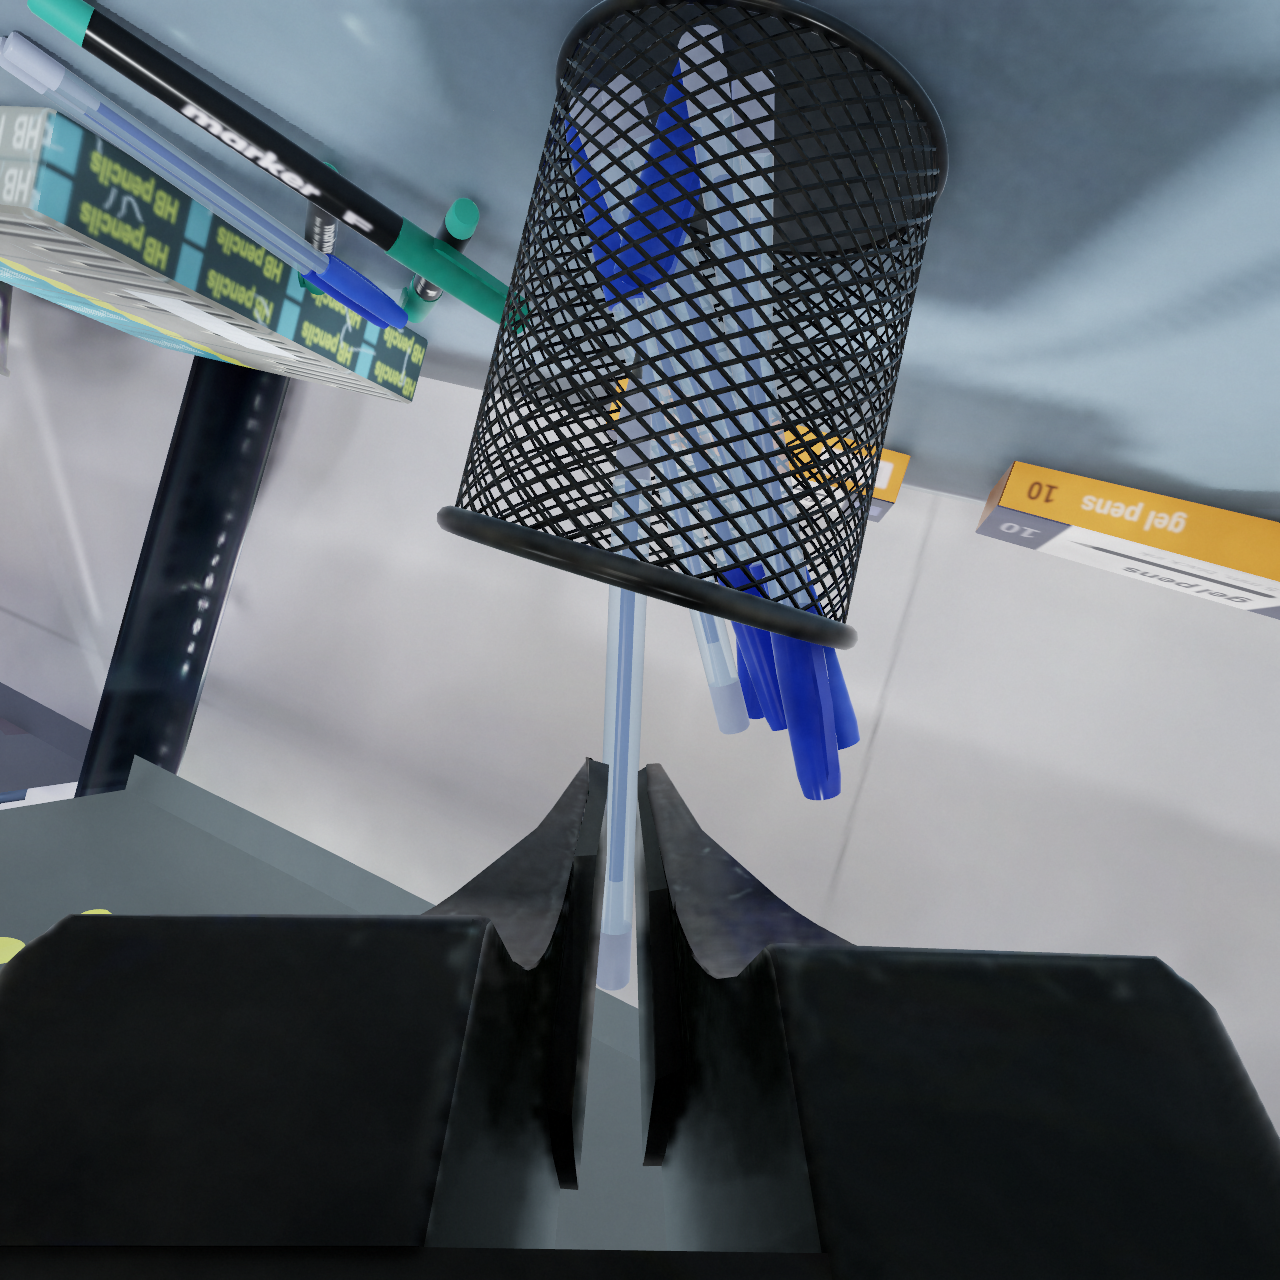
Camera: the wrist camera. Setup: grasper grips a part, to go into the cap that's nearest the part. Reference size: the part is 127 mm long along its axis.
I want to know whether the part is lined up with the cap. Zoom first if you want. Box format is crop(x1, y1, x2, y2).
crop(530, 240, 800, 510)
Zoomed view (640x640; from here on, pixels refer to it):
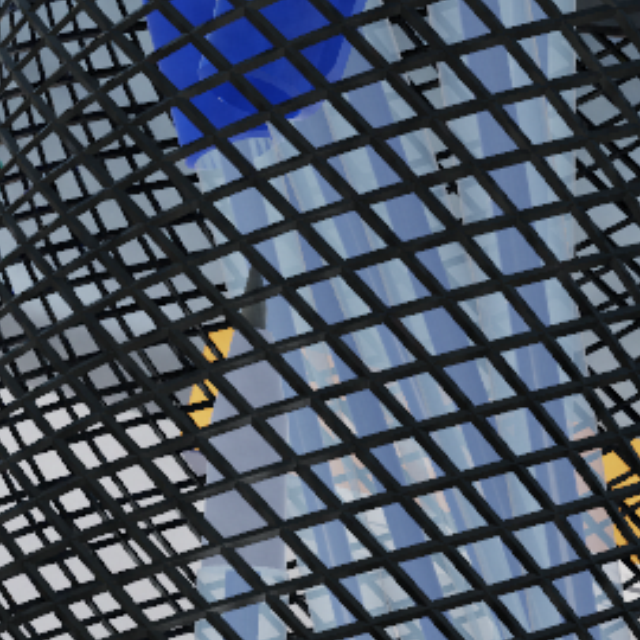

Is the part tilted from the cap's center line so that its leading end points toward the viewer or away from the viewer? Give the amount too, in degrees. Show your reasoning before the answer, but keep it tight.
If it were straight, the part would be seen about 75° from end-on
It's seen about 74° from end-on
Its rear end leans 75 - 74 = 1° toward the viewer, so its leading end points away from the viewer
So: 1° away

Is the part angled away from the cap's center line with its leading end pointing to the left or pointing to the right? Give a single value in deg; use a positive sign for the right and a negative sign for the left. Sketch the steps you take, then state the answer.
Leading end at (256, 256)
20 mm back along its center line: (245, 509)
If it were straight, that would be at (185, 499)
The difference has a component of 59.9 px to the right
At about 12.32 px/mm, that's 59.9 / 12.32 = 4.9 mm
Its rear end leans asin(4.9 / 20) = 14° that way, so its leading end points to the left
So: -14

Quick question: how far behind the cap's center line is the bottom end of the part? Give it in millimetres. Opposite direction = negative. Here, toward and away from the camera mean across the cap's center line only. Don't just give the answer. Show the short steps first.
Leading end at (256, 256), cap at (254, 95)
Gap along the axis ≈ 10.8 mm
Pushed straight in, it lands at (294, 123)
Its miss has a component of 12.8 px away from the viewer
Scale that way ≈ 4.62 px/mm
Offset = 12.8 / 4.62 = 2.8 mm
So: 2.8
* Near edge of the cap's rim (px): (259, 77)
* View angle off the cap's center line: 70°
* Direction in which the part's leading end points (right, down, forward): [0.04, -0.99, -0.09]
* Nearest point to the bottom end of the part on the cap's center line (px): (215, 232)
